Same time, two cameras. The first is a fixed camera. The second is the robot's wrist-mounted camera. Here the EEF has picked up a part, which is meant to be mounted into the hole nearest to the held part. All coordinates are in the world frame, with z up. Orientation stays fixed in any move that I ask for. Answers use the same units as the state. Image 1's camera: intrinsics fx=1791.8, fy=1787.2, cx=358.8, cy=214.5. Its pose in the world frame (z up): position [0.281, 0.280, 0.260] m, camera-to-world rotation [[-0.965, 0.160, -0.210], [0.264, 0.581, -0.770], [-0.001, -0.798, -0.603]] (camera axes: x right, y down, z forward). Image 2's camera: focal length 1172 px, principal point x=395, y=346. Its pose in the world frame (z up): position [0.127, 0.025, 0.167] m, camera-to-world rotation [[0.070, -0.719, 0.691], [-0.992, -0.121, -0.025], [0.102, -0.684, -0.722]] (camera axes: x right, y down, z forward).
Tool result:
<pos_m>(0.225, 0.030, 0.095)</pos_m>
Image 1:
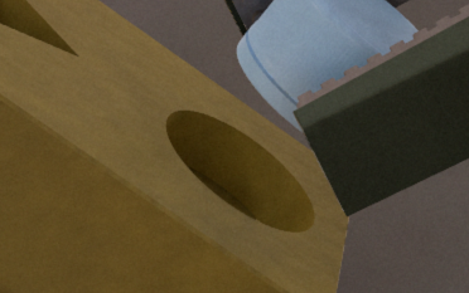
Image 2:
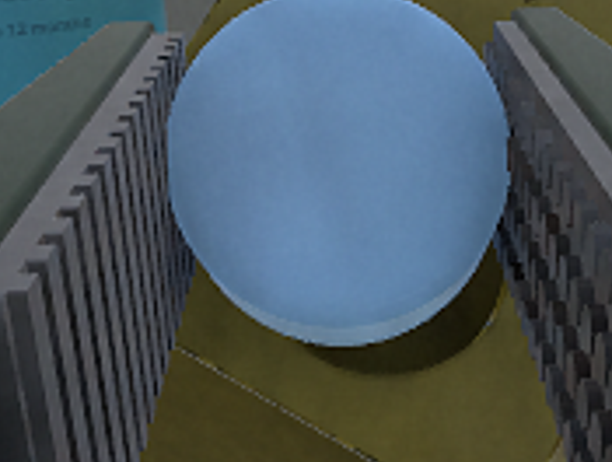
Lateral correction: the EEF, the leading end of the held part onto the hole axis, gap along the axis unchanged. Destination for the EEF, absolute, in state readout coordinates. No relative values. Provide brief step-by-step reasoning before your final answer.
Now at (0.225, 0.030, 0.095)
Move by (-0.001, -0.005, 0.000)
x: 0.225 - 0.001 = 0.224
y: 0.030 - 0.005 = 0.025
z: 0.095 + 0.000 = 0.095
So: (0.224, 0.025, 0.095)
